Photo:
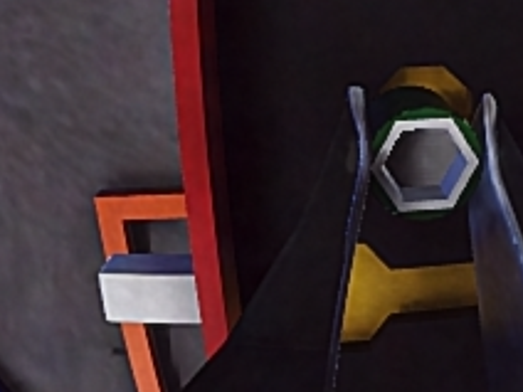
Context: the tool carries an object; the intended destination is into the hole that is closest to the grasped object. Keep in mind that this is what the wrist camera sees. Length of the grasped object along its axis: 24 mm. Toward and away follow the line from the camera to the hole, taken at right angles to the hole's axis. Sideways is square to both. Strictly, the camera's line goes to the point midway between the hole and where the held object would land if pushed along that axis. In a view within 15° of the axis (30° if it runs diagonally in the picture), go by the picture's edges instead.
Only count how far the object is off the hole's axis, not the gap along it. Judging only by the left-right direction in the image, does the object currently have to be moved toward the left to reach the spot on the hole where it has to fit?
No
